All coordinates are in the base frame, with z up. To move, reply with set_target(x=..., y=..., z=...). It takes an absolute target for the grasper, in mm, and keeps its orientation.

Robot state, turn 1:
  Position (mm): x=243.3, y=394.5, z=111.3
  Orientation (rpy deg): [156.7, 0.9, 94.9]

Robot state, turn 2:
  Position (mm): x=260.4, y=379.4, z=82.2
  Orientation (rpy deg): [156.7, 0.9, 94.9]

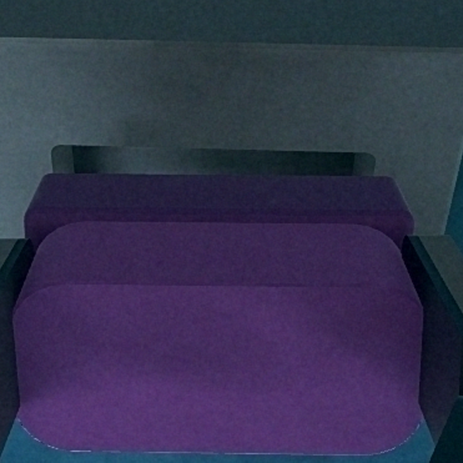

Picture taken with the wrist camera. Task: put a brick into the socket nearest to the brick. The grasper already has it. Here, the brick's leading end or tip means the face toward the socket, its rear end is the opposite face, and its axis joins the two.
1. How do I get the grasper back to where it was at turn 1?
set_target(x=243.3, y=394.5, z=111.3)
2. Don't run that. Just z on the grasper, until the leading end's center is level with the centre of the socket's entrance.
set_target(x=260.4, y=379.4, z=55.4)
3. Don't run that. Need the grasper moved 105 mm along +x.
set_target(x=365.4, y=379.4, z=82.2)
